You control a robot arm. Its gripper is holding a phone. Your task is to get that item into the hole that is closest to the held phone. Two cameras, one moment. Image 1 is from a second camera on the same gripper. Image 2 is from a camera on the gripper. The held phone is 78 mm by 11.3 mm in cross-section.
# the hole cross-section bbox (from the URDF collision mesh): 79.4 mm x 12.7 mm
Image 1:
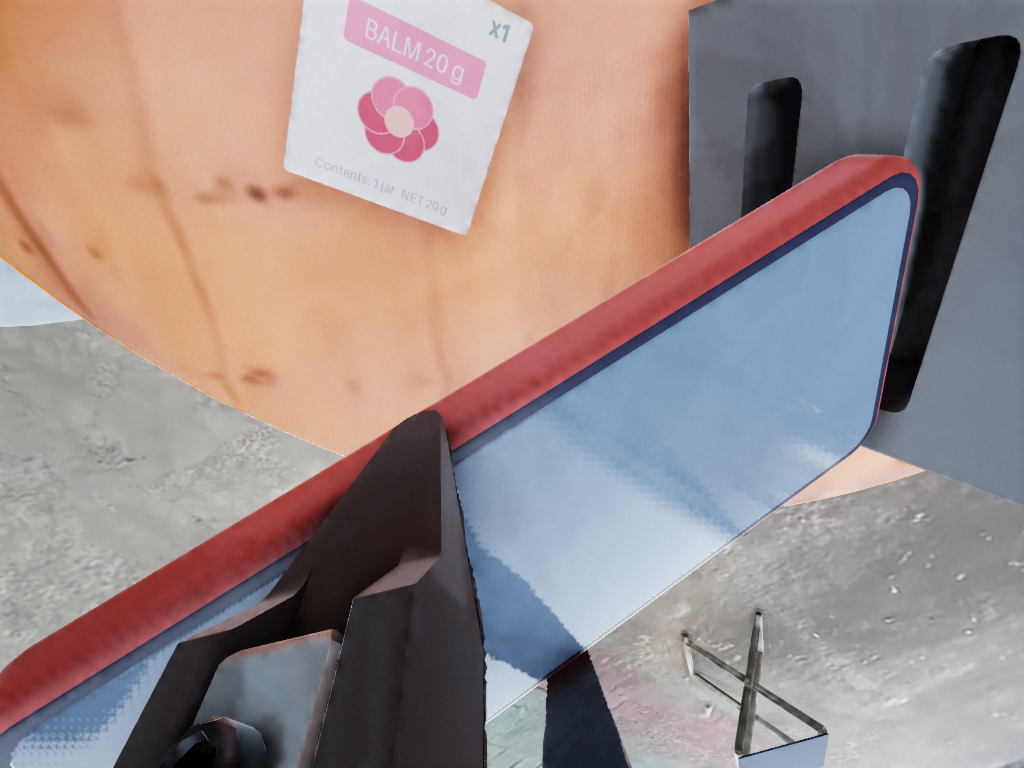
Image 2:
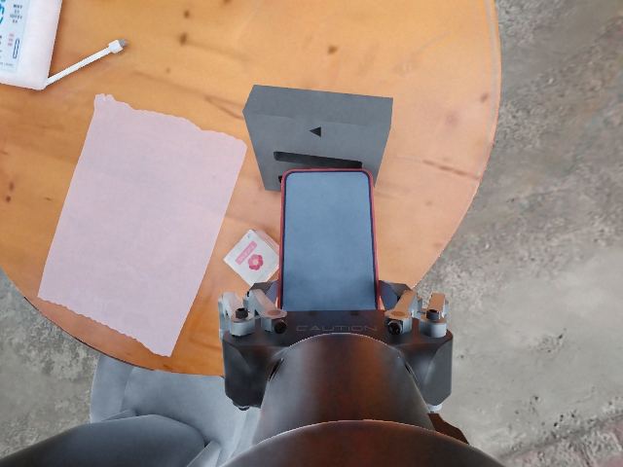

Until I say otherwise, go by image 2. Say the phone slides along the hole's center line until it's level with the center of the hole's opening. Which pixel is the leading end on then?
(328, 164)
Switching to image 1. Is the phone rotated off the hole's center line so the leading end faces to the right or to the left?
right
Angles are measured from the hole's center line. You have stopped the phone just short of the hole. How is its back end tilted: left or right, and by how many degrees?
Left, 7°
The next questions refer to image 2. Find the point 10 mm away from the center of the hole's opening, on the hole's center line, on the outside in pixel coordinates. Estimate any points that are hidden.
(315, 169)
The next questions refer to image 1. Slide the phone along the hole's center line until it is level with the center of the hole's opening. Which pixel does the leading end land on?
(889, 302)
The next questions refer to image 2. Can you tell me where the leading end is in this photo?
(326, 170)
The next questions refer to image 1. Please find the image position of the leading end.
(874, 314)
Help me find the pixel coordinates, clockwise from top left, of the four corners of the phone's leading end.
(868, 164), (931, 166), (879, 424), (840, 406)
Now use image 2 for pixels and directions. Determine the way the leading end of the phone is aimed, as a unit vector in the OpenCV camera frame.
[0.00, -0.96, 0.27]
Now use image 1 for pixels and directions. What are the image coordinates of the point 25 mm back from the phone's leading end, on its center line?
(792, 370)
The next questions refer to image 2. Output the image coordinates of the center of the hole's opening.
(317, 161)
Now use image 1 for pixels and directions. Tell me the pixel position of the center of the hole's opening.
(914, 263)
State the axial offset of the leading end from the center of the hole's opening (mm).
7.5
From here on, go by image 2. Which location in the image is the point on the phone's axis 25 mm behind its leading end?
(327, 197)
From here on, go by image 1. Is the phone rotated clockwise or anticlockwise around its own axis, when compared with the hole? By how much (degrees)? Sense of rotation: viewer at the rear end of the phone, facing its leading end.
1° clockwise
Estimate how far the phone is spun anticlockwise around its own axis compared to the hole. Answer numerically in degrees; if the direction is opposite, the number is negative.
-1
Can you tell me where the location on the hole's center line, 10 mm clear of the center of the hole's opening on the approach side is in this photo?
(893, 280)
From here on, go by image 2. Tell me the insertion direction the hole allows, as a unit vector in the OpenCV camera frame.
[0.18, -0.88, 0.44]
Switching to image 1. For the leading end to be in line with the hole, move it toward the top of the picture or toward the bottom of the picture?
up
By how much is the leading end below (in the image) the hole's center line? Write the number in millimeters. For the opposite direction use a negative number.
9.8
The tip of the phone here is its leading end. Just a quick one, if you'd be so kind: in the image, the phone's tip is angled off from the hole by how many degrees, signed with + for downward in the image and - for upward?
-13°
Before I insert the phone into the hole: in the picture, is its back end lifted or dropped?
Dropped
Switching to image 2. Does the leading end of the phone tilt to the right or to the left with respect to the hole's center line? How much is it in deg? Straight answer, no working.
11° left
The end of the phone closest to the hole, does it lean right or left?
It leans left.
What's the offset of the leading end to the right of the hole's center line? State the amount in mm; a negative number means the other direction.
9.8
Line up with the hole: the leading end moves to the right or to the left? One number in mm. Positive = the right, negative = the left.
-9.8
